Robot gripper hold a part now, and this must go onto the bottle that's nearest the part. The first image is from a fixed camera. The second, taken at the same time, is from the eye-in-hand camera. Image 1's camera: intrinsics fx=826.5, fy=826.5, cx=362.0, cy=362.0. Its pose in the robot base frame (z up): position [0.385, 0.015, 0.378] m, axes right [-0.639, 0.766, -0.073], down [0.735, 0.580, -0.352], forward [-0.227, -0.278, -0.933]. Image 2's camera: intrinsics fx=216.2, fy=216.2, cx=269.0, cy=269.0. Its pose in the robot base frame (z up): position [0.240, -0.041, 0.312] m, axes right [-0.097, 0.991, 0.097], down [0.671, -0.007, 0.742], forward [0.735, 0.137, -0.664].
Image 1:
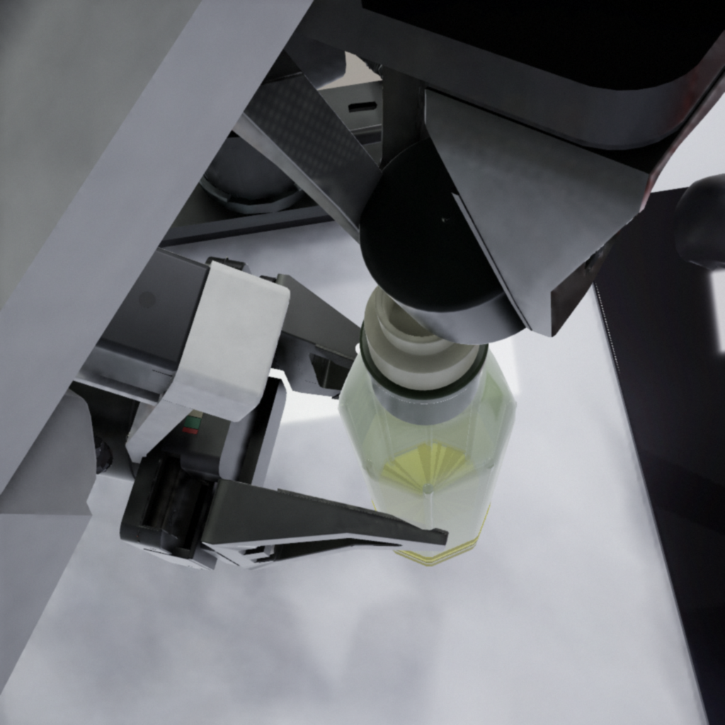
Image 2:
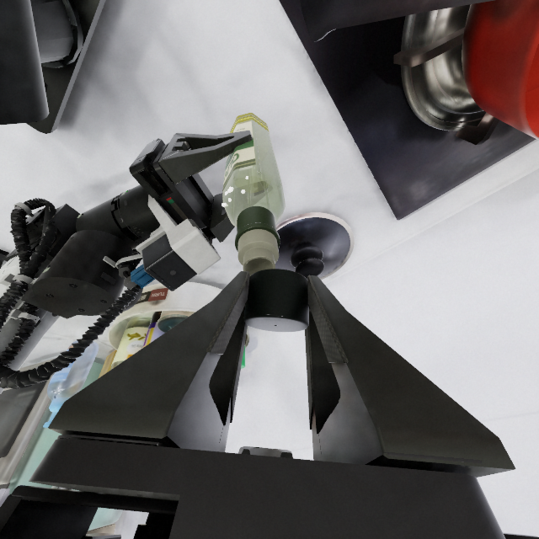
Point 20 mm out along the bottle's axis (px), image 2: (262, 297)
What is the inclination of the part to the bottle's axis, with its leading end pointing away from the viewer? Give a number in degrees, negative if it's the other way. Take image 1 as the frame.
8
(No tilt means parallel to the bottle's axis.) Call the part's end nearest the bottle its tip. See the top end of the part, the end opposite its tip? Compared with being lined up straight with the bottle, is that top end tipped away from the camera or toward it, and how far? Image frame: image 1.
Toward the camera, 8 degrees.
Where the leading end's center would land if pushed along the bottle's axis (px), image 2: (275, 260)
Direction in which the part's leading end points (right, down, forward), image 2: [0.08, -0.89, 0.46]
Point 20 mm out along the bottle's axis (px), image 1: (421, 251)
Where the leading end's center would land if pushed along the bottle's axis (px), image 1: (474, 300)
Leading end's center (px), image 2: (278, 282)
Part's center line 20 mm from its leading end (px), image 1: (450, 222)
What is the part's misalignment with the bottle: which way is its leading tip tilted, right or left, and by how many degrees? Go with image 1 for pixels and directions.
Right, 16 degrees
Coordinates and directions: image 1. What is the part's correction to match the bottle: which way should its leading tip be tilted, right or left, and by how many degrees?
Left, 16 degrees
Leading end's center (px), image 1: (479, 264)
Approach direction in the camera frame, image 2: [-0.10, -0.74, 0.66]
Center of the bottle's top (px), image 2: (259, 268)
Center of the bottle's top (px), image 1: (422, 298)
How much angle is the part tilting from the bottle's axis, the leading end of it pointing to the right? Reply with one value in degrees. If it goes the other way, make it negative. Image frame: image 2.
11
